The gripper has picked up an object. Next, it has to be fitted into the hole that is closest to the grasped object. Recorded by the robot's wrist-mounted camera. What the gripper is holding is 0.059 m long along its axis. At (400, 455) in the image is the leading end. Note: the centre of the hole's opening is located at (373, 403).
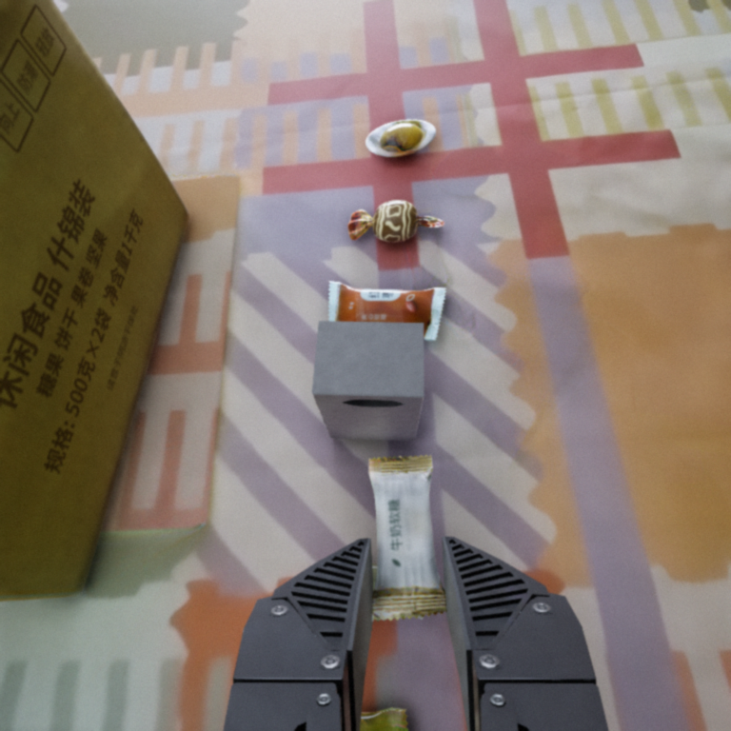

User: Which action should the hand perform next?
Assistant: Tilt the object's rear end 5 deg left and 4 deg away from the camera, pivoting on its leading end. Shift the object 11.2 mm left and 7.4 mm towards the camera. Then slide it straight in.
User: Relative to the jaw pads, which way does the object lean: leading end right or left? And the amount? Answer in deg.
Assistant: 1 deg left
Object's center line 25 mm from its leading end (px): (404, 520)
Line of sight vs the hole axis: 71 deg
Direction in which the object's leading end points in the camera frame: [-0.03, -0.88, 0.47]
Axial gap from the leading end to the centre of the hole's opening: 19.3 mm
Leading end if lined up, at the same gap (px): (371, 450)
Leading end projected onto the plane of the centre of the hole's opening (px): (400, 410)
